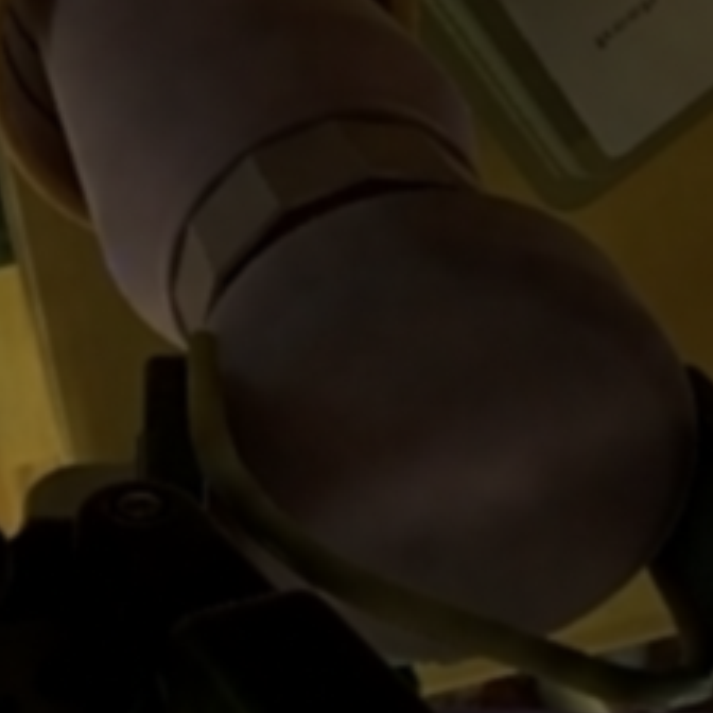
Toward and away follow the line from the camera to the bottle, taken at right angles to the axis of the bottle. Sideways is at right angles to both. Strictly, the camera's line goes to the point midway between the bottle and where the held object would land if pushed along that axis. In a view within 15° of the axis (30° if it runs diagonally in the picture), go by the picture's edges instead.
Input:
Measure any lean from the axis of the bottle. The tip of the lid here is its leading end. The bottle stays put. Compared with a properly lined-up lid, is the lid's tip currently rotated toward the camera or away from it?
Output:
The tip is rotated 9° away from the camera.

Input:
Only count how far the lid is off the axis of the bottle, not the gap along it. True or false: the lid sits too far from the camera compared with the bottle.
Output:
False

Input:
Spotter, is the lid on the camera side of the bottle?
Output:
Yes

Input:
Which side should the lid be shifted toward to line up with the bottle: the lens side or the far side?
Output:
the far side

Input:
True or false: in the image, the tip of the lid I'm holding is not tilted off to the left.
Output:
True

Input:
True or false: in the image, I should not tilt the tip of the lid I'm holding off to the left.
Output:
False

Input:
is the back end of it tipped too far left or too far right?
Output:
left
